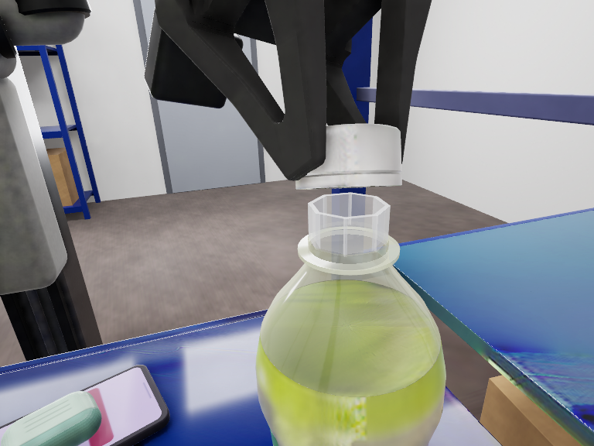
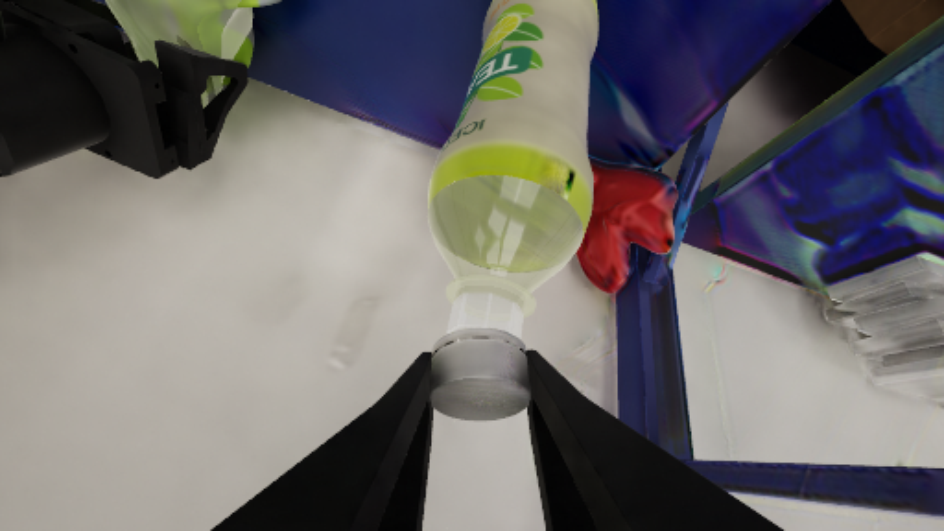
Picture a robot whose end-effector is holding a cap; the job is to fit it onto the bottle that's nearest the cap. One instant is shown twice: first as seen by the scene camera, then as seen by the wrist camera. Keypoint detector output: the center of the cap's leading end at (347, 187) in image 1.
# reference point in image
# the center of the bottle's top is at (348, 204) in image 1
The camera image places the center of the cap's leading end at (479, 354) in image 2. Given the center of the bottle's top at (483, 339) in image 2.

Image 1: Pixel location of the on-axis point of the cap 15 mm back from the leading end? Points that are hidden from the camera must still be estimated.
(346, 136)
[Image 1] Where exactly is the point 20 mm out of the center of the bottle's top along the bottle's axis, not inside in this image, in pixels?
(350, 137)
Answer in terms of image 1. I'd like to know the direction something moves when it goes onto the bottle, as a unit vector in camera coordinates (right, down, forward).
[0.03, 0.93, 0.37]
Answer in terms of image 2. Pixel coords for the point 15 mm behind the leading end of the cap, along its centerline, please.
(479, 399)
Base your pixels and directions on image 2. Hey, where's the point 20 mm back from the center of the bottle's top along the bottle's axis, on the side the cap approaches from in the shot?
(472, 401)
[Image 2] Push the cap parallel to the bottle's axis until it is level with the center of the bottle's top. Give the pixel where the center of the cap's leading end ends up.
(482, 339)
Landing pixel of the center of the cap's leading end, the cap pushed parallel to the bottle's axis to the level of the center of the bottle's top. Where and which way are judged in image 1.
(347, 204)
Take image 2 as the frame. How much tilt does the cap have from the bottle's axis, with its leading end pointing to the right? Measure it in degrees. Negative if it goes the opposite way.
-9.2
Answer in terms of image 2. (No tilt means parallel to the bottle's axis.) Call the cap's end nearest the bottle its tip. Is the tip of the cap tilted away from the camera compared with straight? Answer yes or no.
yes
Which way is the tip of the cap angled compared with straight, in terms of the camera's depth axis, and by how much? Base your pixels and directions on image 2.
Away from the camera, 14.4°
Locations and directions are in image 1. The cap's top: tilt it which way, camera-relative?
Toward the camera.
